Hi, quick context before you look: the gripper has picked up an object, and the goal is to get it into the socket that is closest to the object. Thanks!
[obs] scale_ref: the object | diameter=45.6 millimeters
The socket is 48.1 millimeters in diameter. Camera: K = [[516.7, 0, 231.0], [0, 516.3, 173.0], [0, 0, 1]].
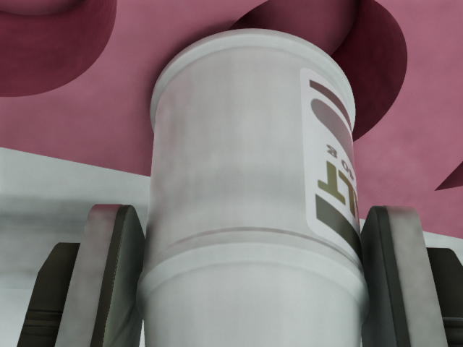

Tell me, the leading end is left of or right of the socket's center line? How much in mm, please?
left, 13.5 mm
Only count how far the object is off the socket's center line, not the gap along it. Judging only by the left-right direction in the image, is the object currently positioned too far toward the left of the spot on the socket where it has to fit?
Yes
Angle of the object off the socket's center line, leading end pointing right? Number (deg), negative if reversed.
10
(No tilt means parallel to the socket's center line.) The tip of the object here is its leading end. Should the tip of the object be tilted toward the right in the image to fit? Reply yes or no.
no
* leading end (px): (251, 116)
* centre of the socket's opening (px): (304, 87)
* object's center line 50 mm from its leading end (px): (247, 317)
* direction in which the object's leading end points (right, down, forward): [0.04, -0.72, 0.69]
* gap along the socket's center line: 4.8 mm
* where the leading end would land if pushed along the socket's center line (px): (248, 103)
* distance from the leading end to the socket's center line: 13.5 mm
